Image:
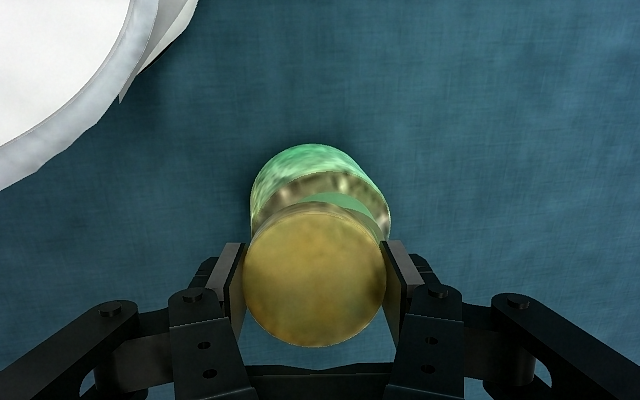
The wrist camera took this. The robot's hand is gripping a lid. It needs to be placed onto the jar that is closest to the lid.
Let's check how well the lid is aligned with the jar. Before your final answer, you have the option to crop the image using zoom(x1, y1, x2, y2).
zoom(140, 70, 400, 330)
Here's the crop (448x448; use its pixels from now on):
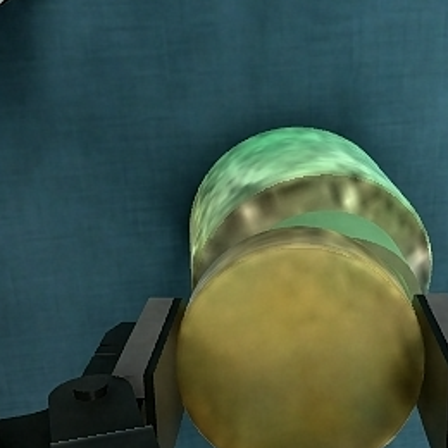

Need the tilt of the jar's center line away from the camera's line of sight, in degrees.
35°

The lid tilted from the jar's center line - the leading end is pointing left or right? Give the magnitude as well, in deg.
right, 5°

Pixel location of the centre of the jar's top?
(330, 323)

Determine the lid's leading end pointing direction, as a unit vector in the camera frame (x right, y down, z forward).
[-0.02, -0.24, 0.97]

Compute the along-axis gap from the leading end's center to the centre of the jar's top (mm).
9.0 mm

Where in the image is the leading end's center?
(299, 337)

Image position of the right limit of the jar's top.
(421, 291)

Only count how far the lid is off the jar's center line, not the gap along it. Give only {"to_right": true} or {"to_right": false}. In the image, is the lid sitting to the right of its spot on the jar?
{"to_right": false}

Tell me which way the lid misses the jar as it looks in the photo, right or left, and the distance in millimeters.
Left, 7.3 millimeters

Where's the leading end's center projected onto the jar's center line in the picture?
(339, 346)

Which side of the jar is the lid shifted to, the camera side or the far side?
The camera side, 5.6 mm.

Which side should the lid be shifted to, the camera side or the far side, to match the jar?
The far side, 5.6 mm.

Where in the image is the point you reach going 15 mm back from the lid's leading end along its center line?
(300, 367)

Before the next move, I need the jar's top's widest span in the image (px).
192 px

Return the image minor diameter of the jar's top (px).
157 px

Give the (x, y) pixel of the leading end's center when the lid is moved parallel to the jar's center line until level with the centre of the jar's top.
(292, 314)

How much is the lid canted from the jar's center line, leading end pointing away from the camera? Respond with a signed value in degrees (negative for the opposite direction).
15

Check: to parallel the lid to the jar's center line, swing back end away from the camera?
yes
